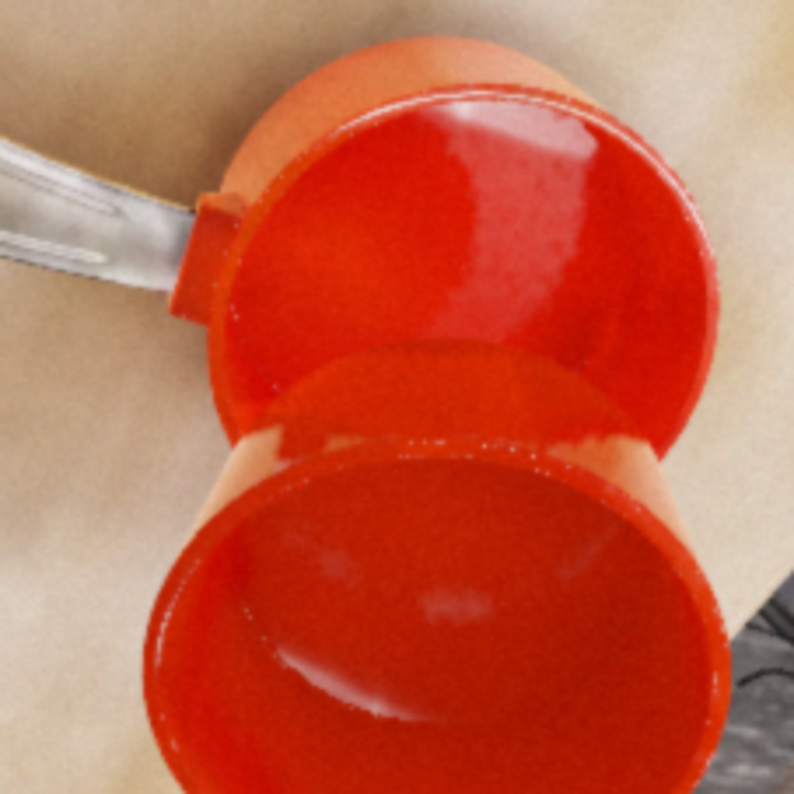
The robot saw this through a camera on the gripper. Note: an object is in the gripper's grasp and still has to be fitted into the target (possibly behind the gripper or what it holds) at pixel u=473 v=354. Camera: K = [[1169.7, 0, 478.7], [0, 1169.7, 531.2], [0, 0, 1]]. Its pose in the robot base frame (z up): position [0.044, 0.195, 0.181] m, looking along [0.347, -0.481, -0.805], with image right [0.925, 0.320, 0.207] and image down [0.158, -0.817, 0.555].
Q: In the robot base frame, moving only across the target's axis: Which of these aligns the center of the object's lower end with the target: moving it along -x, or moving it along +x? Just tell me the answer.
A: +x
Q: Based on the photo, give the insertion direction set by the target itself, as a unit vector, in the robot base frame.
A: [0.00, 0.00, -1.00]
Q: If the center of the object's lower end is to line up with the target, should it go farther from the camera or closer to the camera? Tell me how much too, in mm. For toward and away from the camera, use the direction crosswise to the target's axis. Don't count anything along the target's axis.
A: closer, 13 mm
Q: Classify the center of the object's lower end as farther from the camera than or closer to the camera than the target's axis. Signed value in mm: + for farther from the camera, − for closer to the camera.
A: +13
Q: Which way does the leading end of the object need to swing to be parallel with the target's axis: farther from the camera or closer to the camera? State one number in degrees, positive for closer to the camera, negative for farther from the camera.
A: +8.4
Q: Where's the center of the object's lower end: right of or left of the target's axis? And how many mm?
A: left, 13 mm
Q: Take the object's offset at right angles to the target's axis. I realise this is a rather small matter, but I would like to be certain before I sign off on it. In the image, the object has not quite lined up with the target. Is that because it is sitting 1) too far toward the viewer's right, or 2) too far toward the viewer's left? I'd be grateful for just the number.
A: 2
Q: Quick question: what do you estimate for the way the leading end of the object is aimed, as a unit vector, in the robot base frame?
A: [0.22, -0.02, -0.98]
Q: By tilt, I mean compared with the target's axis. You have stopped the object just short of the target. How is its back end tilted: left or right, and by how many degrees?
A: Left, 9.3°
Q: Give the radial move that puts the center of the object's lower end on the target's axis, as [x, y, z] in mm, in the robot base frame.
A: [3.1, 17.9, 0.0]
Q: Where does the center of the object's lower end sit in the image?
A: (444, 550)
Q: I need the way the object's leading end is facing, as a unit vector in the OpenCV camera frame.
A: [-0.01, -0.49, 0.87]
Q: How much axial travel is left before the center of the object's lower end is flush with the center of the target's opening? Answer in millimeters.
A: 24 mm
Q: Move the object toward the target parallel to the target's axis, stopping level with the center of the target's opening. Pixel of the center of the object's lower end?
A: (415, 459)
